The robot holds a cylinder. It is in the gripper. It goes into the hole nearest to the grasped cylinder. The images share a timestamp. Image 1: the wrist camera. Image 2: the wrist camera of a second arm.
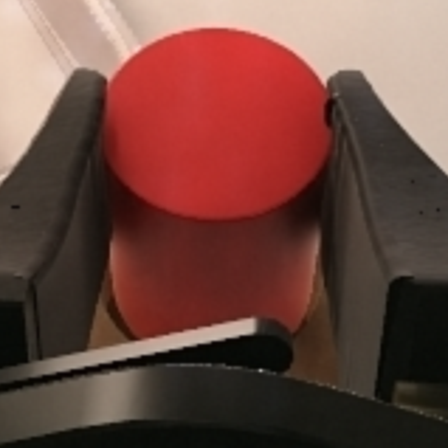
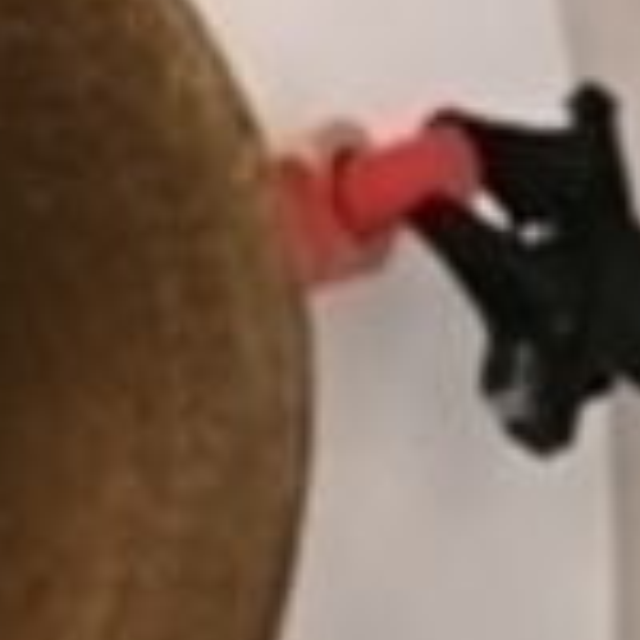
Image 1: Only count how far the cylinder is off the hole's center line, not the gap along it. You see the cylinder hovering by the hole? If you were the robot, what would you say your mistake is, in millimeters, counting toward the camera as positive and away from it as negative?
+3.6 mm
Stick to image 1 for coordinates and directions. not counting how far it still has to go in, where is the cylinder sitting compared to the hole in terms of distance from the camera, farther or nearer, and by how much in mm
nearer, 3.6 mm
